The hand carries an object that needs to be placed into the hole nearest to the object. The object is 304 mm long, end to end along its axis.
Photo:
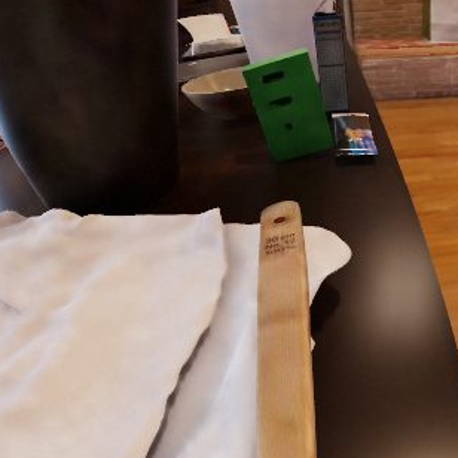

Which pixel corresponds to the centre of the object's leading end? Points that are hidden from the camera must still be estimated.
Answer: (280, 207)
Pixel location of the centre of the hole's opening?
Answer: (280, 102)
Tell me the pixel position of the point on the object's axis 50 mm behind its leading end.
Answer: (282, 258)
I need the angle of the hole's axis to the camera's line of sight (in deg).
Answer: 17 deg
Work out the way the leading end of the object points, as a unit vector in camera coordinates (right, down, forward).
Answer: [-0.01, -0.36, 0.93]
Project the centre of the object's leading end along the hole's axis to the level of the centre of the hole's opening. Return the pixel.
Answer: (277, 105)
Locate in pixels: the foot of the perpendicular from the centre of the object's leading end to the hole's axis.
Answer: (285, 202)
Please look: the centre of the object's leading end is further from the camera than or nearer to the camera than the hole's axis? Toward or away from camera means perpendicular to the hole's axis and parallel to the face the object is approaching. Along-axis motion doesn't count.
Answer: Further
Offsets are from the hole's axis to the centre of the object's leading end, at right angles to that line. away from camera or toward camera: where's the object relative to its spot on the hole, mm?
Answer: away from camera, 3.1 mm
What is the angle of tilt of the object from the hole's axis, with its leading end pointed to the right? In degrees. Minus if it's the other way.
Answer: 0
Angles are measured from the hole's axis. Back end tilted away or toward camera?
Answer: toward
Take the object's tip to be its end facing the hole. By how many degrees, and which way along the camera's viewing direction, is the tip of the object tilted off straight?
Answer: 4° away from the camera
